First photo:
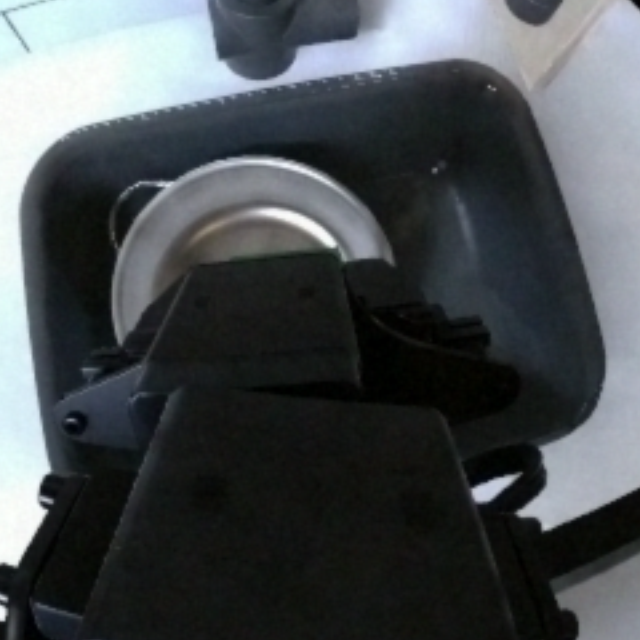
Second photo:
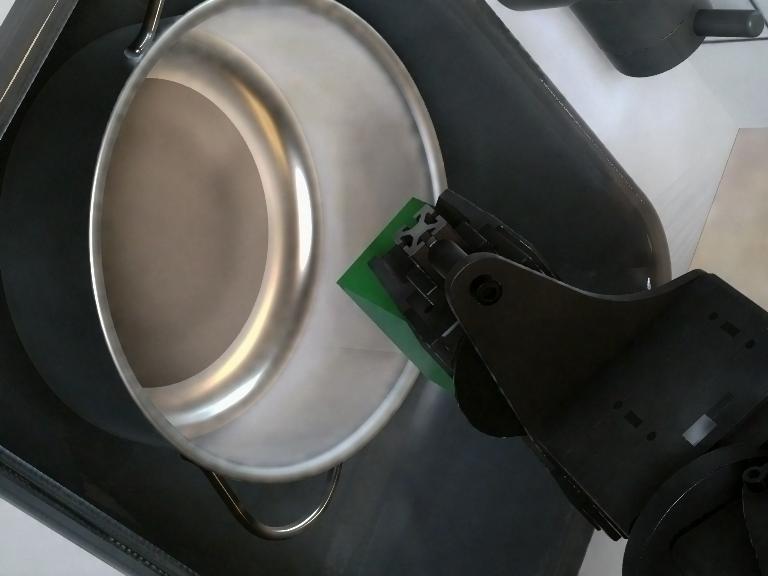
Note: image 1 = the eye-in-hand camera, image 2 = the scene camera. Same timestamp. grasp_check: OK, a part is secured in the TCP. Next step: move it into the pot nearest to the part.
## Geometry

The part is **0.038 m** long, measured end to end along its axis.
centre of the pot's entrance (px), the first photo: (253, 293)
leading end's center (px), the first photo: (288, 289)
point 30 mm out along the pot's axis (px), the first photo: (250, 281)
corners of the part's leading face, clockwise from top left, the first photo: (232, 256), (338, 246), (344, 320), (241, 329)
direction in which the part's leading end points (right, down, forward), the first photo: [0.09, -0.07, 0.99]
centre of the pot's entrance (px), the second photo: (290, 235)
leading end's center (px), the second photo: (420, 289)
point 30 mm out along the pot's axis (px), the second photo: (380, 236)
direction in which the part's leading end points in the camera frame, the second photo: [-0.48, -0.26, 0.84]
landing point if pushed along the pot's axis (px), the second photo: (310, 284)
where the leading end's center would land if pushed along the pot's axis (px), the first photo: (286, 302)
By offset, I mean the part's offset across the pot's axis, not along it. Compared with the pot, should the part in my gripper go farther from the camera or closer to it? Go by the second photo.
It should go closer to the camera.
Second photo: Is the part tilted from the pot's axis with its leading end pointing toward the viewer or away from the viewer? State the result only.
away
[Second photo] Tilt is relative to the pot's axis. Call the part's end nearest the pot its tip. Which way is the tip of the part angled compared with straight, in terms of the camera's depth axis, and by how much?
Away from the camera, 17°
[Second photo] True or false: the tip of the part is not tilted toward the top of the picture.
False
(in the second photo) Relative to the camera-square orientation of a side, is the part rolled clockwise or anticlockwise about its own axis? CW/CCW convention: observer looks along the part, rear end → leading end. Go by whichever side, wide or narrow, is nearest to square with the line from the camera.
clockwise
